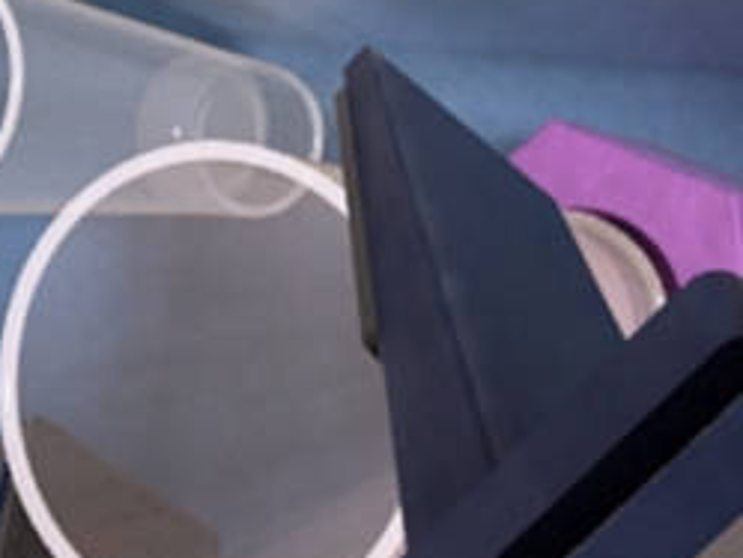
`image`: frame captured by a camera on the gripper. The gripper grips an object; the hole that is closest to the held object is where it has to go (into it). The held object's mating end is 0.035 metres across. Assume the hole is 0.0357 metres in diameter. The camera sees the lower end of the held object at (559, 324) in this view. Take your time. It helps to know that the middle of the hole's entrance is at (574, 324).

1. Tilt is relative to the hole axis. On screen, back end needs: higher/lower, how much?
Higher, 3°
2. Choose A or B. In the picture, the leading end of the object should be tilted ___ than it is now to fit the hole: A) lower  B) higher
A
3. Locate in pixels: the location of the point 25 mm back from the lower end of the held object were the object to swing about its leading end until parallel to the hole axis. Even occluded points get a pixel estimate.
(482, 324)
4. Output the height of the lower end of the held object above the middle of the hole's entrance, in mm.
5
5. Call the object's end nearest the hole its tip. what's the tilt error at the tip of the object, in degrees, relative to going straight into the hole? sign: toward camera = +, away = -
-7°
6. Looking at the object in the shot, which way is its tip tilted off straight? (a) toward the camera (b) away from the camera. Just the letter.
b
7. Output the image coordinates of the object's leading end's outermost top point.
(556, 210)
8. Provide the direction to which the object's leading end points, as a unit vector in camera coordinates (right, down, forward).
[0.37, 0.04, 0.93]
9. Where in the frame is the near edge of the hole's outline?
(685, 323)
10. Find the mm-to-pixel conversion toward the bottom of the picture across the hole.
6.6
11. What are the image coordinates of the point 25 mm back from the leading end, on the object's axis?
(502, 334)
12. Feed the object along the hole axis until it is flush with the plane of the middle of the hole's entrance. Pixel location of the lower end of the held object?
(573, 324)
